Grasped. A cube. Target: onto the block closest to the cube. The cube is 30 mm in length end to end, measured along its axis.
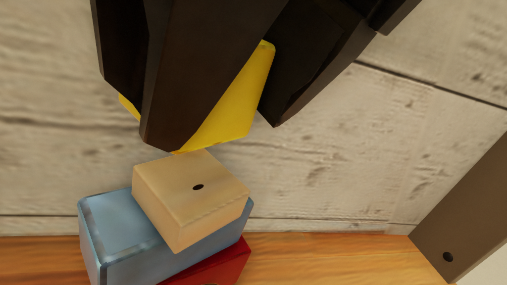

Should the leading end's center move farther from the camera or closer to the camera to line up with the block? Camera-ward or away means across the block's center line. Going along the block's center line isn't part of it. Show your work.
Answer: Leading end at x=185, y=121, block at x=194, y=178
Gap along the axis ≈ 19.8 mm
Pushed straight on, it lands at x=176, y=170
Its miss has a component of 4.7 px farther from the camera
Scale that way ≈ 1.87 px/mm
Offset = 4.7 / 1.87 = 2.5 mm
So: closer

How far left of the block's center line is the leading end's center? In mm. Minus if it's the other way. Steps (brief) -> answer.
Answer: Leading end at x=185, y=121, block at x=194, y=178
Gap along the axis ≈ 19.8 mm
Pushed straight on, it lands at x=176, y=170
Its miss has a component of 19.7 px left
Scale that way ≈ 2.94 px/mm
Offset = 19.7 / 2.94 = 6.7 mm
So: 6.7

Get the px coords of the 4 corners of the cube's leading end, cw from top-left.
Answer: x=117, y=103, x=194, y=98, x=248, y=138, x=171, y=158

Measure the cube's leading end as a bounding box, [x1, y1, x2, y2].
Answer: [117, 98, 248, 158]

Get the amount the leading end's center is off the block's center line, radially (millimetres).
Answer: 7.2
